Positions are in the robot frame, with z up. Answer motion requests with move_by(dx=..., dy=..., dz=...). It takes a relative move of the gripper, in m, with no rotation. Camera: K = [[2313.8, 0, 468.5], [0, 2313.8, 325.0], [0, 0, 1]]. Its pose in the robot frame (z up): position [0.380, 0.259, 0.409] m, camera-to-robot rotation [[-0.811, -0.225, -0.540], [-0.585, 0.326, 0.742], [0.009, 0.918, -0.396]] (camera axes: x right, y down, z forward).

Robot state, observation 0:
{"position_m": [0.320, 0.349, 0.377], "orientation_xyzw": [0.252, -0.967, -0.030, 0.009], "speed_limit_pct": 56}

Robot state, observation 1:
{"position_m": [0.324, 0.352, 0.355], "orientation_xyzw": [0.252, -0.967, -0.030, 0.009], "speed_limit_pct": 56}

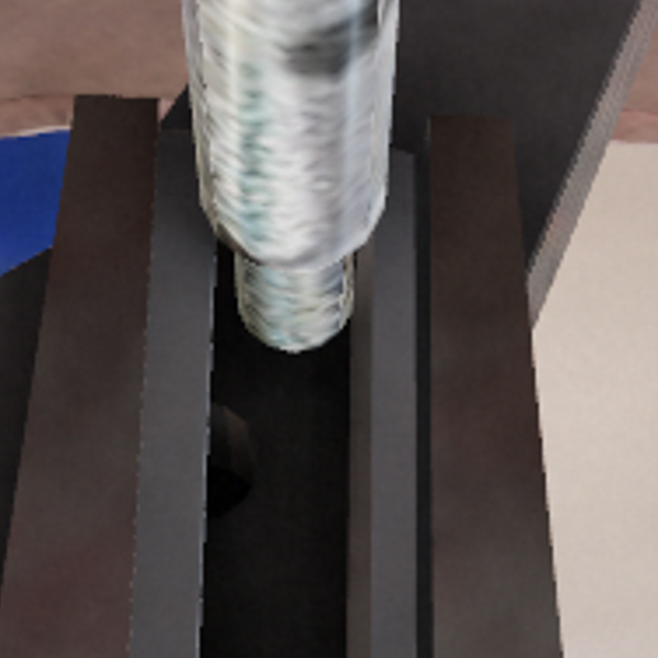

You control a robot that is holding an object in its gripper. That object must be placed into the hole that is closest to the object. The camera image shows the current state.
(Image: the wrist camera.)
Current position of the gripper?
[0.324, 0.352, 0.355]

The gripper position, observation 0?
[0.320, 0.349, 0.377]

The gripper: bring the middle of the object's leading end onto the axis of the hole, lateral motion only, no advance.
move_by(dx=0.005, dy=0.003, dz=0.008)
